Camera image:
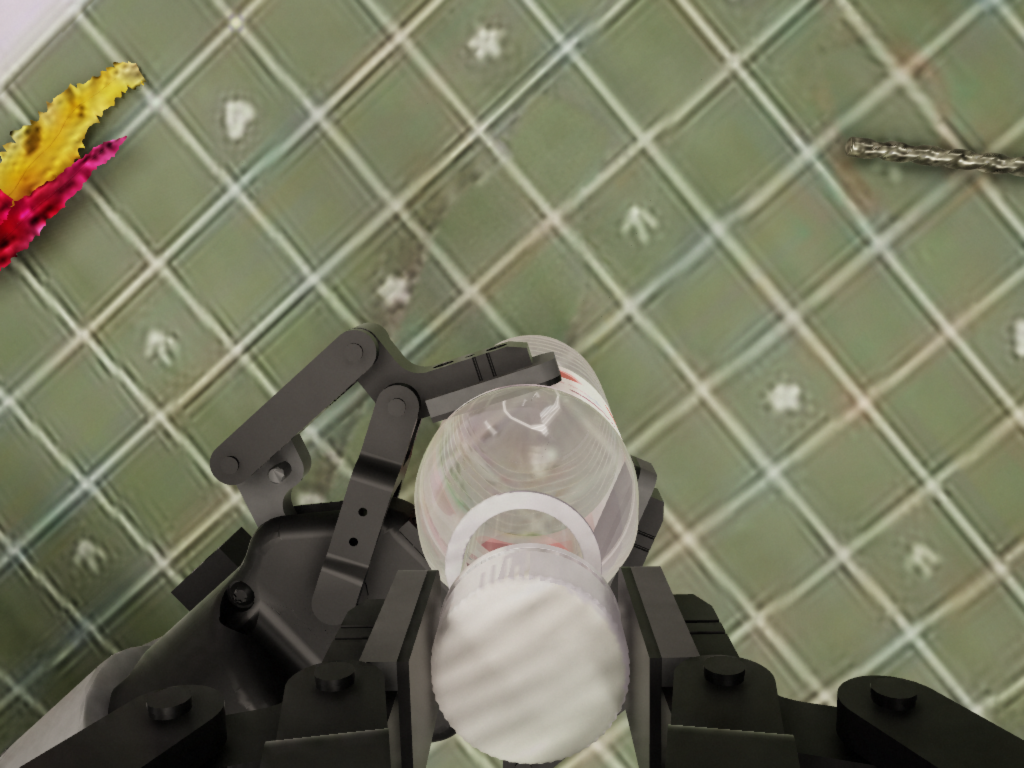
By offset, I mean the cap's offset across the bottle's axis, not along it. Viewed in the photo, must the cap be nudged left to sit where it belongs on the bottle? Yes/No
Yes
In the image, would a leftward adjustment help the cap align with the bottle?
Yes
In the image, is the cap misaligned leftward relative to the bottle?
No
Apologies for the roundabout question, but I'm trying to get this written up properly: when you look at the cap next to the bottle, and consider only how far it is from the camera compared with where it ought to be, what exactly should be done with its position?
Move it farther from the camera
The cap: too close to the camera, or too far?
Too close
